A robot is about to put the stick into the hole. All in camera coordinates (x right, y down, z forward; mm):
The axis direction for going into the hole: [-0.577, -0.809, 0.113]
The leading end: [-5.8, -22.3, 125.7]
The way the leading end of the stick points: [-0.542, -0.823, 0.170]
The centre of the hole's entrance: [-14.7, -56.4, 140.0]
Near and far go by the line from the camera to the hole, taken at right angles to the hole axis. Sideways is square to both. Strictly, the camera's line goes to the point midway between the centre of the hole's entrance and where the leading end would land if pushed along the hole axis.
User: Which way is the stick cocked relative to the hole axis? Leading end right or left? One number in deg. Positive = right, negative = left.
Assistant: 2
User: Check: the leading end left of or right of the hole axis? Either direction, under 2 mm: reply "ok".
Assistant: left
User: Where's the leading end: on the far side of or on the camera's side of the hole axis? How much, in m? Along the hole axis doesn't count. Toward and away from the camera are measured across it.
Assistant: camera's side, 0.0119 m
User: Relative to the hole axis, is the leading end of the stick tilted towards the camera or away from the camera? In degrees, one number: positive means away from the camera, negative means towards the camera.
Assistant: 4
